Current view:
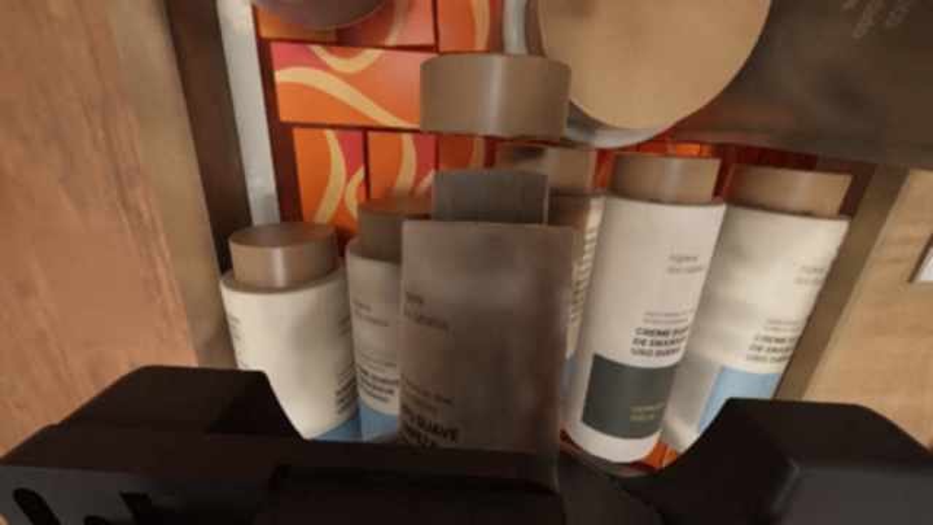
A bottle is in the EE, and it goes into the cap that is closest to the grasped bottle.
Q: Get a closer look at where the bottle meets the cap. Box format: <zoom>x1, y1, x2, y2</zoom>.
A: <zoom>320, 45, 800, 525</zoom>
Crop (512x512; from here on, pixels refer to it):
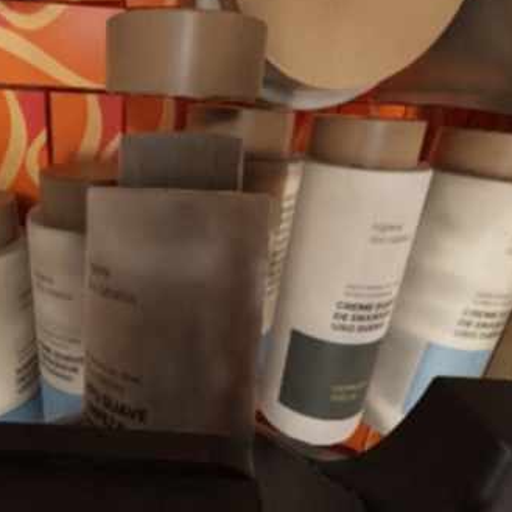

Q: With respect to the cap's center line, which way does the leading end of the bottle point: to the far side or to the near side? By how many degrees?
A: Far side, 12°

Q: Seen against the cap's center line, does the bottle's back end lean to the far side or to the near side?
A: Near side

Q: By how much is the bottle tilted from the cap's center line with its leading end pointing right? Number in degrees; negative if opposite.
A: -1
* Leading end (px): (181, 140)
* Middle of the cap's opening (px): (181, 97)
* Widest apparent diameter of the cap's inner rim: 138 px
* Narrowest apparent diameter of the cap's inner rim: 1 px
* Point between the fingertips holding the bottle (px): (163, 421)
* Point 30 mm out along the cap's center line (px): (175, 194)
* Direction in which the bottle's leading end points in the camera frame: [0.04, -0.99, -0.12]
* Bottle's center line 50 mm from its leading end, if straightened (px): (171, 281)
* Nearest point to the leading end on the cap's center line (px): (179, 141)
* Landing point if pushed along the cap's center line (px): (183, 97)
